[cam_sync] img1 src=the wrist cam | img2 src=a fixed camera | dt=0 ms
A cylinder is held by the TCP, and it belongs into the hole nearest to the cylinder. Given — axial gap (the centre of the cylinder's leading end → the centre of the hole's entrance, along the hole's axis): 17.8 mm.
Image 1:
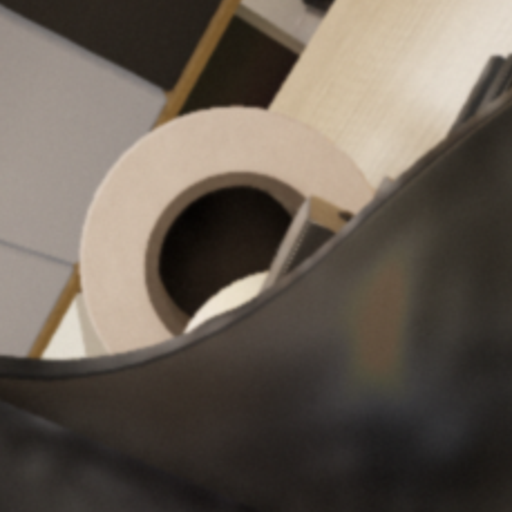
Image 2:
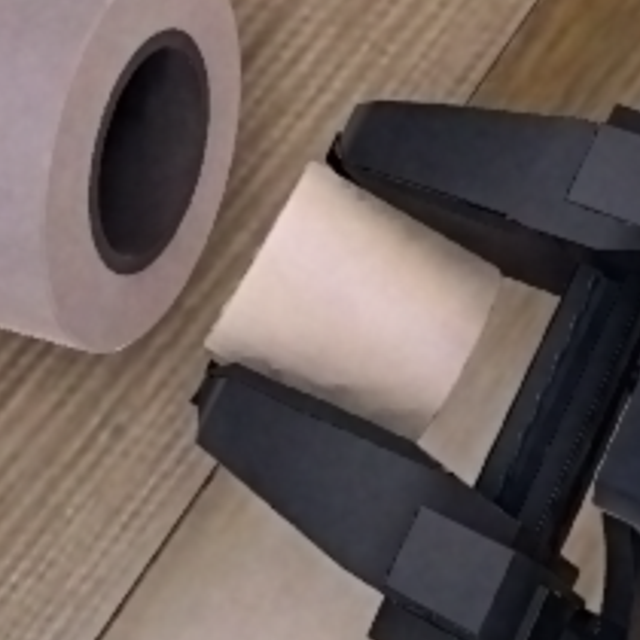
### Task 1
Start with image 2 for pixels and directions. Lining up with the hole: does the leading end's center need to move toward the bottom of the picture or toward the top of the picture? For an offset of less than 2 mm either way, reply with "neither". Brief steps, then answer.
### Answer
Leading end at (257, 250), hole at (153, 151)
Gap along the axis ≈ 17.8 mm
Pushed straight in, it lands at (142, 223)
Its miss has a component of 72.1 px toward the bottom of the picture
Scale that way ≈ 7.21 px/mm
Offset = 72.1 / 7.21 = 10.0 mm
Answer: up
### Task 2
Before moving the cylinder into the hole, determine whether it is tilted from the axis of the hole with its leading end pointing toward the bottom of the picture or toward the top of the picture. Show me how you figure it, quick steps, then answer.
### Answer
Leading end at (257, 250)
30 mm back along its center line: (447, 362)
If it were straight, that would be at (465, 300)
The difference has a component of 68.1 px toward the bottom of the picture
At about 7.65 px/mm, that's 68.1 / 7.65 = 8.9 mm
Its rear end leans asin(8.9 / 30) = 17° that way, so its leading end points toward the top of the picture
Answer: up
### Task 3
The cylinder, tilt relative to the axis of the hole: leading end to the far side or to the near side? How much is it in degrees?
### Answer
near side, 22°
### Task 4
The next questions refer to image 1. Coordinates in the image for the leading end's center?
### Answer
(258, 347)
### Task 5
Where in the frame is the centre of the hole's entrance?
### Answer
(242, 269)
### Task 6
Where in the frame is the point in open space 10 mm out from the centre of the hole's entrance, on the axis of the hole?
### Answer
(249, 278)
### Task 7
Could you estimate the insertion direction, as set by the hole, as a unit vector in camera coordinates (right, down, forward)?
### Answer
[-0.22, -0.24, 0.95]
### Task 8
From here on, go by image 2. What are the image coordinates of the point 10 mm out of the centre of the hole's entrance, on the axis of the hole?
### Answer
(216, 165)
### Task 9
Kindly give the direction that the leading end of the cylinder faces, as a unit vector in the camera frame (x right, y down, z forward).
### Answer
[-0.86, -0.50, 0.03]
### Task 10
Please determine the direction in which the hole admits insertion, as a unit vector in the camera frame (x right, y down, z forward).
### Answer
[-0.92, -0.16, 0.36]
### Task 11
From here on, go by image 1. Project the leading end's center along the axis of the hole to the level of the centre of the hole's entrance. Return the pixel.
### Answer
(244, 324)
